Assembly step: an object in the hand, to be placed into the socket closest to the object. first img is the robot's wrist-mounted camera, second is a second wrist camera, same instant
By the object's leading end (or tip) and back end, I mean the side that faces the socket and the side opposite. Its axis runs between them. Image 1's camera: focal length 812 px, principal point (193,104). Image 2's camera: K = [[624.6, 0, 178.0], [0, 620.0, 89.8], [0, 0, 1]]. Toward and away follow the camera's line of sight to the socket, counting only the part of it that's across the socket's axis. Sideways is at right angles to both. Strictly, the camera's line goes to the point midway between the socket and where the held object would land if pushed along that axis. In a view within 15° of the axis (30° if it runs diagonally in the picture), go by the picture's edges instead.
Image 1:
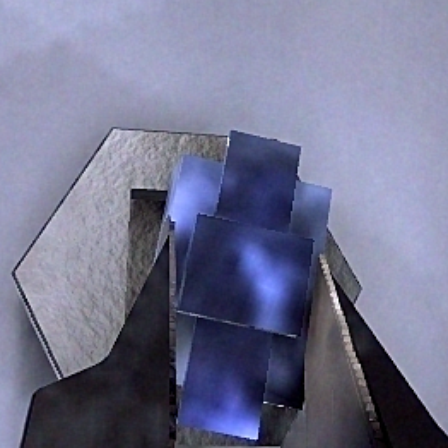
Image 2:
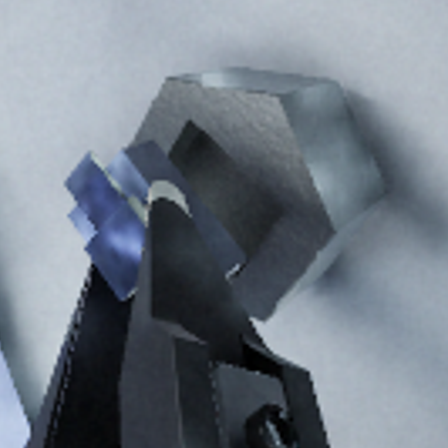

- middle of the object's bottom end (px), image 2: (168,228)

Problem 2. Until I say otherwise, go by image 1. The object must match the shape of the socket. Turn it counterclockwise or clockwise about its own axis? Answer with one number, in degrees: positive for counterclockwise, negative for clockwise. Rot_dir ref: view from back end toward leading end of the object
9
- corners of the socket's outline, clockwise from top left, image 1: (130,188), (257,195), (258,377), (121,374)
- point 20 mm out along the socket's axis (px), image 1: (219,260)
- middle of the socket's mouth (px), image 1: (193,280)
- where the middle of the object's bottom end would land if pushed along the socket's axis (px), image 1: (199,299)
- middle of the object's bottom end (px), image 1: (224,284)
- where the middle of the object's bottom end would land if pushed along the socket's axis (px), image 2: (224,202)
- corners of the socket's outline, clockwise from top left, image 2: (188,118), (287,207), (236,277), (148,187)
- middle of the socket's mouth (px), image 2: (212,197)
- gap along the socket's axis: 18 mm

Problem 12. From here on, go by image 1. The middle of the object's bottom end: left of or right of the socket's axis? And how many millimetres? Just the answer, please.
right, 1 mm
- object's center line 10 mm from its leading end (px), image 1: (243,276)
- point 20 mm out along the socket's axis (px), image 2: (150,224)

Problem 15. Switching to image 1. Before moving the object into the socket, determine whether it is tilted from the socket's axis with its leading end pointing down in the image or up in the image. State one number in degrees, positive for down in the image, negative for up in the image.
-1

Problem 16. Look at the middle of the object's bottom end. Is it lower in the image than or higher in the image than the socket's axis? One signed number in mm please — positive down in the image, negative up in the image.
3
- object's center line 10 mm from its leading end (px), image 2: (133,246)

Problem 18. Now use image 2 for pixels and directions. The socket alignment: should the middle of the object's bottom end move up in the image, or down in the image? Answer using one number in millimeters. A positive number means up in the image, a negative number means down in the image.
2

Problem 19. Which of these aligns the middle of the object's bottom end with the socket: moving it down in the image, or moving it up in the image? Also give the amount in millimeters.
up, 2 mm

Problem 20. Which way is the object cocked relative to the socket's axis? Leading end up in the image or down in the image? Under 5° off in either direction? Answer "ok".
ok
